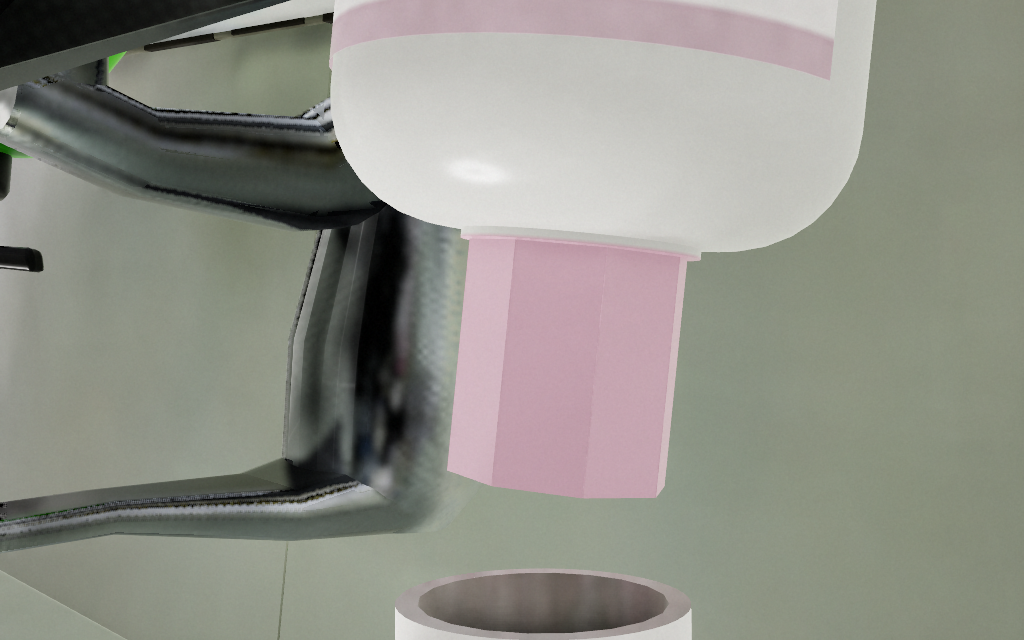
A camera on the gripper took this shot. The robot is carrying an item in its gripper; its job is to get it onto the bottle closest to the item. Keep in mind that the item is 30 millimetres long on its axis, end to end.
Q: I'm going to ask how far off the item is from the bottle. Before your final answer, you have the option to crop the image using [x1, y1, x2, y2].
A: [290, 180, 750, 640]
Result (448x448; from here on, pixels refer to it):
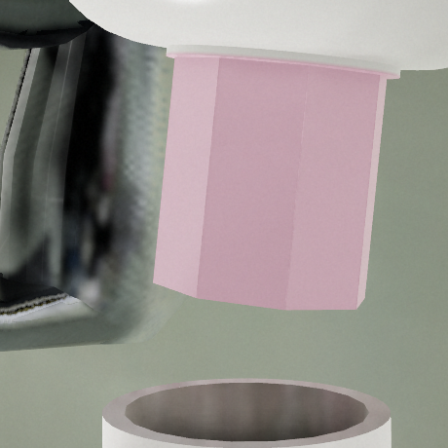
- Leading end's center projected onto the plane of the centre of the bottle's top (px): (256, 298)
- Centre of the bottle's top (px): (261, 291)
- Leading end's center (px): (246, 409)
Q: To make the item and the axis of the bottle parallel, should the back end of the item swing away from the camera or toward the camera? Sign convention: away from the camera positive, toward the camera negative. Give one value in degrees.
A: 0.0
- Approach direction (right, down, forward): [0.09, -1.00, -0.01]
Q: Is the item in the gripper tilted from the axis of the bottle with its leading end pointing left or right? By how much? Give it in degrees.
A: Left, 5.7°
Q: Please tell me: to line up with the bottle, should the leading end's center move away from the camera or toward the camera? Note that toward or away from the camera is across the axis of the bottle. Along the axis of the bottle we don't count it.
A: Away
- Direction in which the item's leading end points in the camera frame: [0.00, -1.00, -0.01]
